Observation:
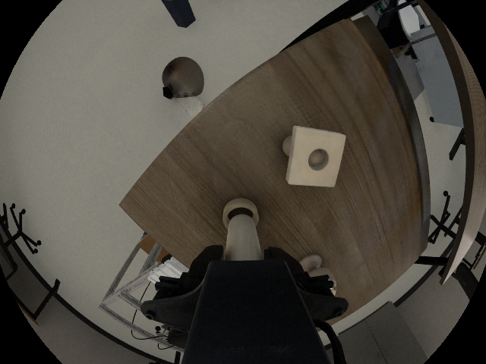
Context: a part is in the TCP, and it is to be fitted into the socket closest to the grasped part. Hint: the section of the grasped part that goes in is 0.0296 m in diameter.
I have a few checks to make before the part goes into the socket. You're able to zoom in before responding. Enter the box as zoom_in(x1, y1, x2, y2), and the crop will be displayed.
zoom_in(190, 190, 290, 290)
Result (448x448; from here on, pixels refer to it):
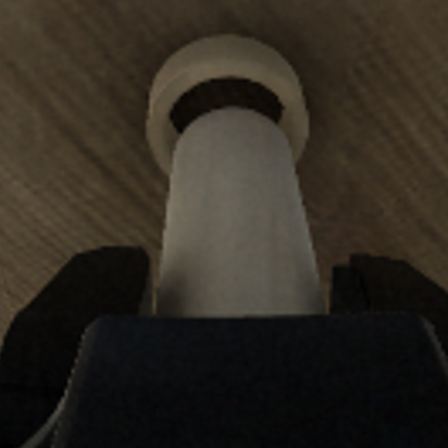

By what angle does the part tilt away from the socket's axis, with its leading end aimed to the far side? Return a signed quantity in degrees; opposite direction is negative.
+9

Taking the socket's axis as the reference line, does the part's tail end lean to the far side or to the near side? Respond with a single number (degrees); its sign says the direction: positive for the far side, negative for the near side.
-9

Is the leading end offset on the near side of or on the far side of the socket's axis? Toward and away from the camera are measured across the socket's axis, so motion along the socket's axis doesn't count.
far side

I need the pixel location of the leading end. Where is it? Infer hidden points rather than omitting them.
x=232, y=162

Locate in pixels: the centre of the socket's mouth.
x=228, y=134

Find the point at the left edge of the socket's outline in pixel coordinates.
x=164, y=138

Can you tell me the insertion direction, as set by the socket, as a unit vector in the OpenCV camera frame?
[-0.05, -0.33, 0.94]

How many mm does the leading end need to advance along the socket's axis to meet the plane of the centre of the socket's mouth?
8.1 mm

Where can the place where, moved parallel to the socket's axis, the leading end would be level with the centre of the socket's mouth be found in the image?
x=231, y=145

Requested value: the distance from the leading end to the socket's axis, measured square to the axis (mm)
3.5 mm
